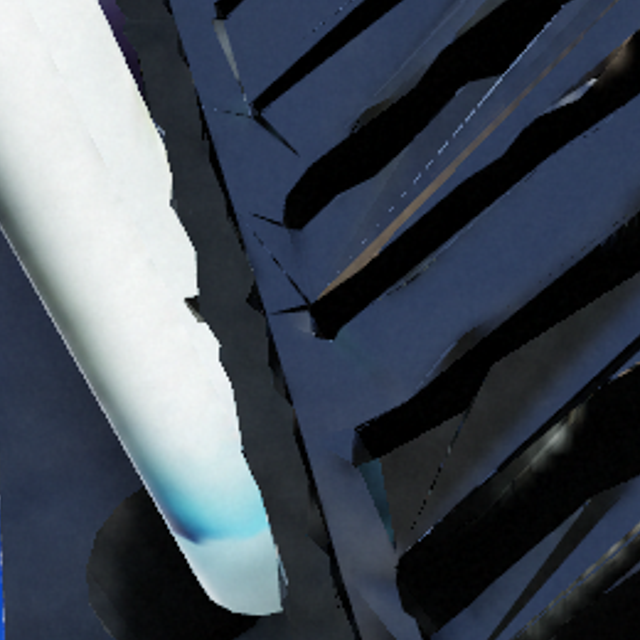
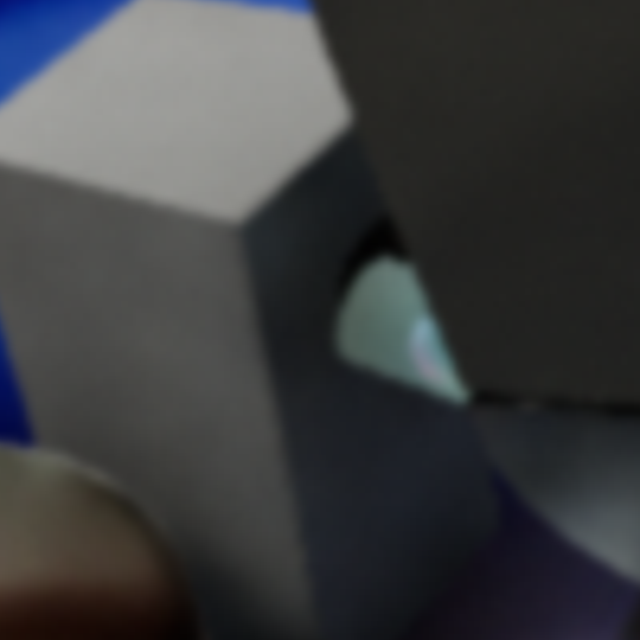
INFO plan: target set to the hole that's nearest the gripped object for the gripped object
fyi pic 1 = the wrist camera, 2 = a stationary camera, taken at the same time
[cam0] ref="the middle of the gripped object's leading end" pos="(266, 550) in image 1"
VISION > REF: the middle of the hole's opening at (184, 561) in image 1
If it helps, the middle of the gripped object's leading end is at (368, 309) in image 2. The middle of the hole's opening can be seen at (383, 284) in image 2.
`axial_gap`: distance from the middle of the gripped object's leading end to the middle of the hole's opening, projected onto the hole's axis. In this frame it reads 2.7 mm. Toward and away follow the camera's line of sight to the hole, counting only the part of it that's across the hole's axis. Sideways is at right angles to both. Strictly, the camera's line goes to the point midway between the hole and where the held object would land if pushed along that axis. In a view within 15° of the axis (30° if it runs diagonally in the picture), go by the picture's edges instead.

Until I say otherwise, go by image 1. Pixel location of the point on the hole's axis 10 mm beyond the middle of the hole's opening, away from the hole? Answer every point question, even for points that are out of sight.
(133, 479)

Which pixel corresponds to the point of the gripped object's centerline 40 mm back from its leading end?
(24, 75)

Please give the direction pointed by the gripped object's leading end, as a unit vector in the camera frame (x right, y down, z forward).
[0.36, 0.69, 0.63]

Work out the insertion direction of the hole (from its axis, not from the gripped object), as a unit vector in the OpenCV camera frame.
[0.36, 0.63, 0.69]

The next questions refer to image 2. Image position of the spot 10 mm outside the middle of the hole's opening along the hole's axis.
(493, 314)

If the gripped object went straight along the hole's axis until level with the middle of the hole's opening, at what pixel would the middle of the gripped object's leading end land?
(339, 301)

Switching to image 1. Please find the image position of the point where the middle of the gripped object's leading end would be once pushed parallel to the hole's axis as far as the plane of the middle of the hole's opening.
(278, 572)

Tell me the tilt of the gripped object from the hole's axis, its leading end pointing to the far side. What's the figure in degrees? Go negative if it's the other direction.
-4

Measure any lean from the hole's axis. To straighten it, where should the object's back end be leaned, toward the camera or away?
It should be leaned toward the camera.

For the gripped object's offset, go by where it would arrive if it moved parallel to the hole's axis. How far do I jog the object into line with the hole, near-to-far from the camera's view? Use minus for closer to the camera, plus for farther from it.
+4.1 mm

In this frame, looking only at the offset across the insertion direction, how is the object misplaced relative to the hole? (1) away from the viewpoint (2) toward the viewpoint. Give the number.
2
